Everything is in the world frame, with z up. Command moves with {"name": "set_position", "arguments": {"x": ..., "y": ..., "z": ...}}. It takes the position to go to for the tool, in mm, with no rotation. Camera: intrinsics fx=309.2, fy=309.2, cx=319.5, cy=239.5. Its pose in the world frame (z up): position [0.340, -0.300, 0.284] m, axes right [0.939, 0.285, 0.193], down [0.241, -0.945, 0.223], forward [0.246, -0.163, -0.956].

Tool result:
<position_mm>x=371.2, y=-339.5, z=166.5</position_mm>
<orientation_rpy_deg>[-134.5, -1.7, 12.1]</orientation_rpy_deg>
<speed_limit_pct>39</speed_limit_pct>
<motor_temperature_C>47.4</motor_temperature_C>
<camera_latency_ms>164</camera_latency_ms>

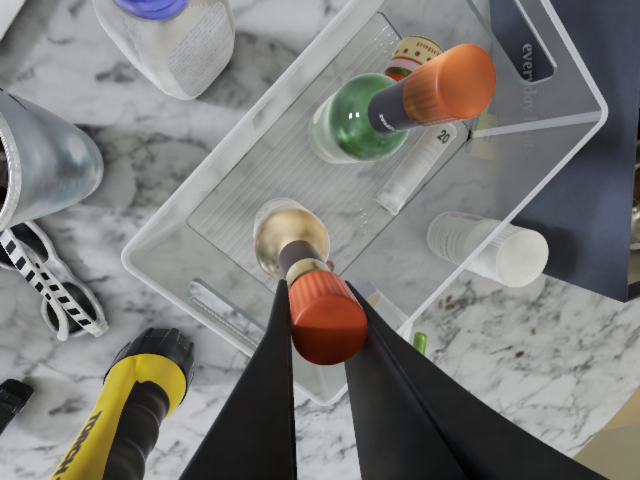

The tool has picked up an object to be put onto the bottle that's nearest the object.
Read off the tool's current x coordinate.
371.2

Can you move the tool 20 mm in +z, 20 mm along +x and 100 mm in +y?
{"name": "set_position", "arguments": {"x": 391.2, "y": -239.5, "z": 186.5}}

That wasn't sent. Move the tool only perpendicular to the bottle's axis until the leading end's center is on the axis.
{"name": "set_position", "arguments": {"x": 372.6, "y": -341.2, "z": 166.5}}
